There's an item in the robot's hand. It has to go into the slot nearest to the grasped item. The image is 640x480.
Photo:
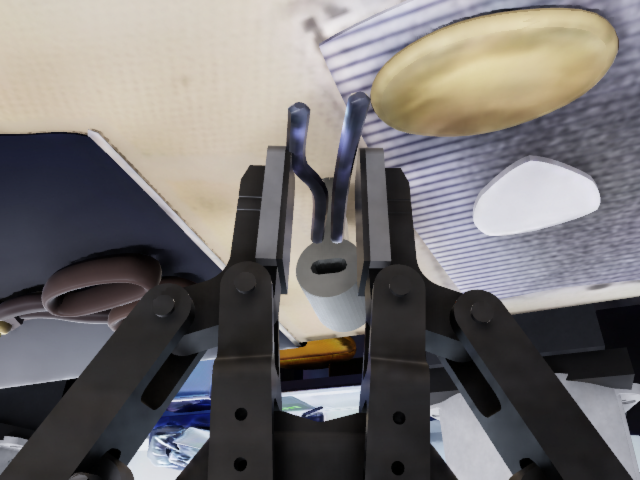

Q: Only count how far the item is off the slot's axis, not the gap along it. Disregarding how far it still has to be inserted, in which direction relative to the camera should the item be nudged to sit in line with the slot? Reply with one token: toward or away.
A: toward
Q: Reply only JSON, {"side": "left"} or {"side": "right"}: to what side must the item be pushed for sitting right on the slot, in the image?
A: {"side": "left"}
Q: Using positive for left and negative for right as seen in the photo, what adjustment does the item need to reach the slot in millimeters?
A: +3 mm
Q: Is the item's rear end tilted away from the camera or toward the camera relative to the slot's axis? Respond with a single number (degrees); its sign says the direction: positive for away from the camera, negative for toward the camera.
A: -8.3
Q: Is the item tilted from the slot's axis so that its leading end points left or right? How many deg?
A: left, 13.0°
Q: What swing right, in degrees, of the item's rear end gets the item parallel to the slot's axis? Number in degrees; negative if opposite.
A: -13.0
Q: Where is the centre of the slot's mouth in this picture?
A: (328,266)
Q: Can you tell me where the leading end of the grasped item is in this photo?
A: (326,240)
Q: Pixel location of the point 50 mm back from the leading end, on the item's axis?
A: (336,156)
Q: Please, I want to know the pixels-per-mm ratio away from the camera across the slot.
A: 2.2
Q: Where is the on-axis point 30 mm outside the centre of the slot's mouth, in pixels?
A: (310,224)
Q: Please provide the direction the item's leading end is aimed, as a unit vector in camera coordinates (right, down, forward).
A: [-0.04, 0.48, 0.88]
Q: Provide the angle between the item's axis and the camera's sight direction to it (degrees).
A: 28.6°
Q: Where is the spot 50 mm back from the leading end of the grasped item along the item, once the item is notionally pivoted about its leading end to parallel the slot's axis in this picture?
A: (290,151)
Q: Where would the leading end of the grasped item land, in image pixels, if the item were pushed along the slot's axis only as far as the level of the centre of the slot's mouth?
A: (333,258)
